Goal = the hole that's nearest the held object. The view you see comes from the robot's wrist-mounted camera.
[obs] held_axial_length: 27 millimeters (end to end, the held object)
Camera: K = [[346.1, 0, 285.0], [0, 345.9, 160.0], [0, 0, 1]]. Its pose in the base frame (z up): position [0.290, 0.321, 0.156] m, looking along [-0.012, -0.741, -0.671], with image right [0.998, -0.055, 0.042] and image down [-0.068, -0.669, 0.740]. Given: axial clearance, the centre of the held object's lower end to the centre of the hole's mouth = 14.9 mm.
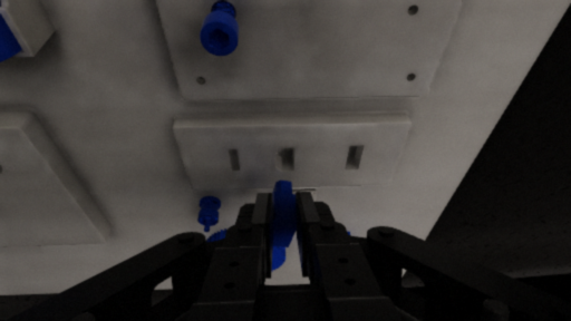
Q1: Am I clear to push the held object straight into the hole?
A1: Not yet. Swing the held object's tail end 5° away from the camera, pivoting on its leading end. Move the held object 3.3 mm right and 7.4 mm towards the camera. Then guide it straight in.
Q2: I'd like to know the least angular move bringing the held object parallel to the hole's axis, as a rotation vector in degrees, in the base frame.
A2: [5, 0, 0]
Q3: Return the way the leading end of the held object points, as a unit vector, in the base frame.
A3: [0.00, -0.09, -1.00]
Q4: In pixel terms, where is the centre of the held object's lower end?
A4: x=280, y=191
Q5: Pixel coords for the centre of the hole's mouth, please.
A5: x=285, y=160
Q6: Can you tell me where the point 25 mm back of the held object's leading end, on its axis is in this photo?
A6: x=281, y=230
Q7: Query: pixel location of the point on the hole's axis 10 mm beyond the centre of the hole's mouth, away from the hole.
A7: x=285, y=174
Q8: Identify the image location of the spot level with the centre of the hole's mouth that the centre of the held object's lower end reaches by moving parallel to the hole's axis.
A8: x=279, y=169
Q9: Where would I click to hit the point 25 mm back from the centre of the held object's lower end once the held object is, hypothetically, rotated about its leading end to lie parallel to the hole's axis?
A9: x=282, y=233
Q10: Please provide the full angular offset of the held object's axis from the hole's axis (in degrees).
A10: 5°
